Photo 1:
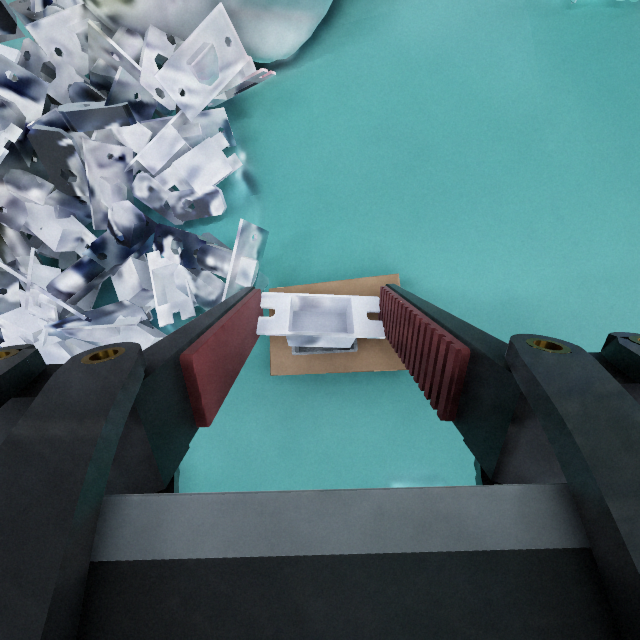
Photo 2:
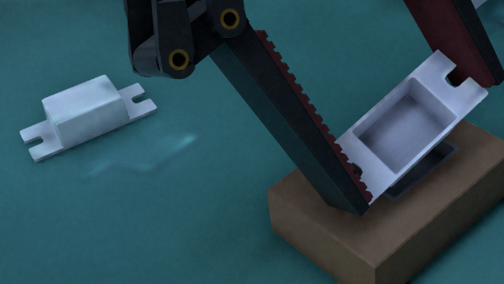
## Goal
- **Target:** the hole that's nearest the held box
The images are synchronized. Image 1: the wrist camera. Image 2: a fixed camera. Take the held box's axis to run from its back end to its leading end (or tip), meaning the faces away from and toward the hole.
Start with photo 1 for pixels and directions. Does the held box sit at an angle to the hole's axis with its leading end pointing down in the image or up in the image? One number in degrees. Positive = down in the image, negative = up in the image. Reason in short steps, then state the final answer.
Leading end at (319, 328)
10 mm back along its center line: (320, 318)
If it were straight, that would be at (315, 326)
The difference has a component of 8.0 px up in the image
At about 1.95 px/mm, that's 8.0 / 1.95 = 4.1 mm
Its back end leans asin(4.1 / 10) = 24° that way, so its leading end points down in the image
Answer: 24
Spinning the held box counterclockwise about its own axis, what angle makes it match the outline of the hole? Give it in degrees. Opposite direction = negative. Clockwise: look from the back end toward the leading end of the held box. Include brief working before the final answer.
Across its leading end, its midline runs from (289, 327) to (349, 329)
Matched to the hole, that would run from (289, 328) to (349, 329)
So it's rolled about 1° clockwise
Answer: 1
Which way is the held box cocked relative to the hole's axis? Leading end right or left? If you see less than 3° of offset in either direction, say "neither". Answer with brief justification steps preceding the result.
Leading end at (319, 328)
10 mm back along its center line: (320, 318)
If it were straight, that would be at (315, 326)
The difference has a component of 4.7 px right
At about 1.92 px/mm, that's 4.7 / 1.92 = 2.4 mm
Its back end leans asin(2.4 / 10) = 14° that way, so its leading end points left
Answer: left
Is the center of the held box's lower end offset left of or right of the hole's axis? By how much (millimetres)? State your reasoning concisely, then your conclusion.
Leading end at (319, 328), hole at (322, 329)
Gap along the axis ≈ 9.1 mm
Pushed straight in, it lands at (322, 330)
Its miss has a component of 0.0 px left
Scale that way ≈ 1.68 px/mm
Offset = 0.0 / 1.68 = 0.0 mm
Answer: 0.0 mm
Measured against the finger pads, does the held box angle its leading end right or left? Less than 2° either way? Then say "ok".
left
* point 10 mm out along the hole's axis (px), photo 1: (319, 327)
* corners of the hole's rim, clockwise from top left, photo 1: (293, 311), (350, 305), (354, 349), (294, 352)
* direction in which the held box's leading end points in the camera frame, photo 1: [-0.07, 0.55, 0.84]
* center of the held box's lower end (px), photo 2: (398, 138)
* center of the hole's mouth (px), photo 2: (399, 156)
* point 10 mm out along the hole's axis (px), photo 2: (400, 137)
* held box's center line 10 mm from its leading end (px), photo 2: (402, 128)
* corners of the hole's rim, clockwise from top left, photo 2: (343, 165), (404, 120), (455, 148), (394, 197)
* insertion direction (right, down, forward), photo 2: [0.11, 0.74, 0.66]
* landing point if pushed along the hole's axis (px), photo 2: (398, 156)
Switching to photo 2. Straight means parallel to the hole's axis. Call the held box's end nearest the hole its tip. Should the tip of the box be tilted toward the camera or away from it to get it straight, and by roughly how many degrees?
Toward the camera, 28°
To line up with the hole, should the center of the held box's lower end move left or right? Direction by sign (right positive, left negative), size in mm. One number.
0.5
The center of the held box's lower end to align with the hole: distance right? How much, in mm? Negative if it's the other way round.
0.5
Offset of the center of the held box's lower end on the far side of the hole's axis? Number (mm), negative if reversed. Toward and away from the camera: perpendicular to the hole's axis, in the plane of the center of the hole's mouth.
0.4
